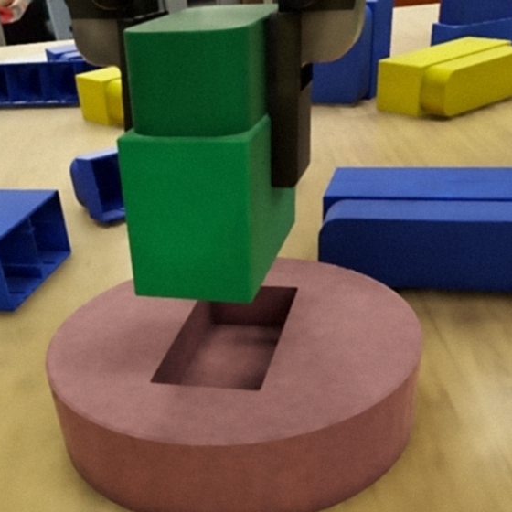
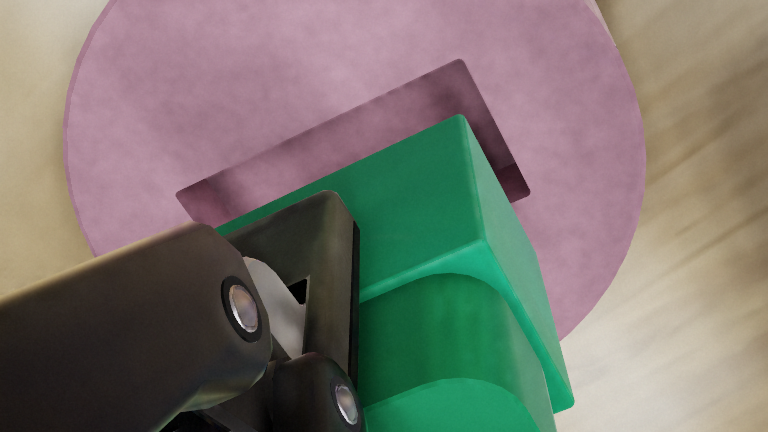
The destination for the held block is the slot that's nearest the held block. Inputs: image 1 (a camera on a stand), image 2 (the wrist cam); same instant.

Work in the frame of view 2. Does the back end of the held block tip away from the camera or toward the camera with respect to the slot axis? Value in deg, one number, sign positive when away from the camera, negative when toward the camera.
-0.8

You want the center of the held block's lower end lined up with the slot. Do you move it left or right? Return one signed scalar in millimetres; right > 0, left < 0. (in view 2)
0.5

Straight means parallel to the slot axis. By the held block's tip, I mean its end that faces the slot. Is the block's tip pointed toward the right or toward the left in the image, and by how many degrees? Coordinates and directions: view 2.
Toward the left, 2.9°

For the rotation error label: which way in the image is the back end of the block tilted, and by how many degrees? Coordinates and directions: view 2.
Right, 2.9°

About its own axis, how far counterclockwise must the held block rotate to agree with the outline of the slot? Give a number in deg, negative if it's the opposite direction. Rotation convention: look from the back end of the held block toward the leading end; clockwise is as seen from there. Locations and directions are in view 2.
0.4

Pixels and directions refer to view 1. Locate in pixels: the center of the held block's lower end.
(222, 255)

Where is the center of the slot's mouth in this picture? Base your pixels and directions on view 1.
(230, 330)

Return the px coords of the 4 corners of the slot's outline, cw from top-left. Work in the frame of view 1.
(207, 283), (298, 287), (260, 391), (148, 382)

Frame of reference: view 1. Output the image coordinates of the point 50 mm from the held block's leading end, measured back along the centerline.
(214, 55)

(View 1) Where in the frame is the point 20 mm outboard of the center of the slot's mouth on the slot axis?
(225, 269)

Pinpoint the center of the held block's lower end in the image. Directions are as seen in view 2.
(336, 260)

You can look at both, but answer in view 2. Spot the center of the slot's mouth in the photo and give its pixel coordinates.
(350, 193)

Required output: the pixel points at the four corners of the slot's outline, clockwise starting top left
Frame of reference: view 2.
(173, 193), (461, 56), (532, 194), (257, 308)

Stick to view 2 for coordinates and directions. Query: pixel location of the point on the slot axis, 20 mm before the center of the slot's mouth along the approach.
(341, 249)

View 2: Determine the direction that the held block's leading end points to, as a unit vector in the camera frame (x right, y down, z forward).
[0.00, -0.51, 0.86]

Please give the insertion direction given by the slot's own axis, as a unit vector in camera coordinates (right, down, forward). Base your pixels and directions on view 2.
[0.05, -0.52, 0.86]

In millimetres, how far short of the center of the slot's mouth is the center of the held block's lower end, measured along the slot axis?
24.2 mm

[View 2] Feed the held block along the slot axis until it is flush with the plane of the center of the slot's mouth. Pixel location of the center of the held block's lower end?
(348, 192)

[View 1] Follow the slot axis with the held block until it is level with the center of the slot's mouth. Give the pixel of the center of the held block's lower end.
(228, 331)

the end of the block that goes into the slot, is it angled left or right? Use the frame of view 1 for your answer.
left

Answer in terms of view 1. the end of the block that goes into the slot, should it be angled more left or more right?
right
